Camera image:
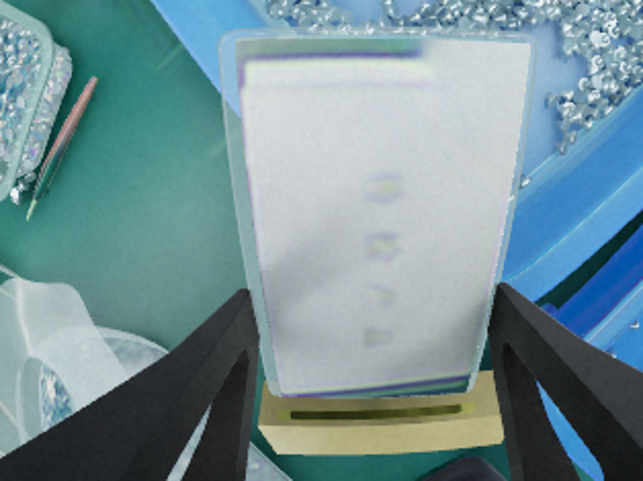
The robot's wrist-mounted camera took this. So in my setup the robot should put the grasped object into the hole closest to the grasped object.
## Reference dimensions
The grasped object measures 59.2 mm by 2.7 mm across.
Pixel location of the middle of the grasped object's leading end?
[371, 395]
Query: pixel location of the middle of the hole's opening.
[375, 414]
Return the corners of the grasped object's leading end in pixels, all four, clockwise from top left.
[272, 390], [469, 387], [471, 394], [270, 397]
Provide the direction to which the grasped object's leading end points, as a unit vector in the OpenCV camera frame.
[-0.01, 0.90, 0.43]
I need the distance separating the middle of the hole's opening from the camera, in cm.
16.9 cm
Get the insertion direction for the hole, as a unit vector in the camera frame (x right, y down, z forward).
[0.08, 0.82, 0.57]
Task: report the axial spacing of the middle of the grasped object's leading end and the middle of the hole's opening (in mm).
29
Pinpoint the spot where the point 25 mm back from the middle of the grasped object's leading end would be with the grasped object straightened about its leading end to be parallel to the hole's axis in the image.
[364, 352]
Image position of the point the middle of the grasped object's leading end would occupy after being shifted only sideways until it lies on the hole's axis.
[369, 376]
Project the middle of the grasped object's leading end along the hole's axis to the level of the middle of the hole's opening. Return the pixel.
[377, 431]
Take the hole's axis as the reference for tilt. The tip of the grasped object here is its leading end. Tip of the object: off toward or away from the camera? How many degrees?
Toward, 9°
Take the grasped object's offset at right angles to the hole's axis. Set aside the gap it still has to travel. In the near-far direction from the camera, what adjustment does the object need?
Move it farther from the camera.
